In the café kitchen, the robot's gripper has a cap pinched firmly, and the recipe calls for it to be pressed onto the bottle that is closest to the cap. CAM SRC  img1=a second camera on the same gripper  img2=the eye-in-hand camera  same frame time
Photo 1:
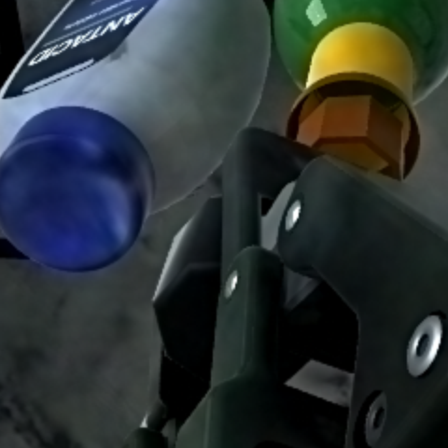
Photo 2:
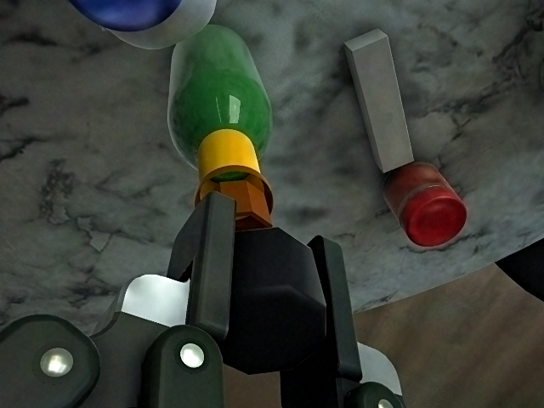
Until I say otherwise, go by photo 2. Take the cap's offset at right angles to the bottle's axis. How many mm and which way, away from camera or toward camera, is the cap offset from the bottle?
13 mm toward the camera.
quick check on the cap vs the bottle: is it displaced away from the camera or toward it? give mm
toward the camera, 13 mm
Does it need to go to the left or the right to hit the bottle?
left
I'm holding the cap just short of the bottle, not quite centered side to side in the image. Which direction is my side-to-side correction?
Leftward.
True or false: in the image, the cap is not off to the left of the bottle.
True
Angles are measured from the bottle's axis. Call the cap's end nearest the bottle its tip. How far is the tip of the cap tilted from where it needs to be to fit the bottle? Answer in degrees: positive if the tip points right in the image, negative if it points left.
+3°
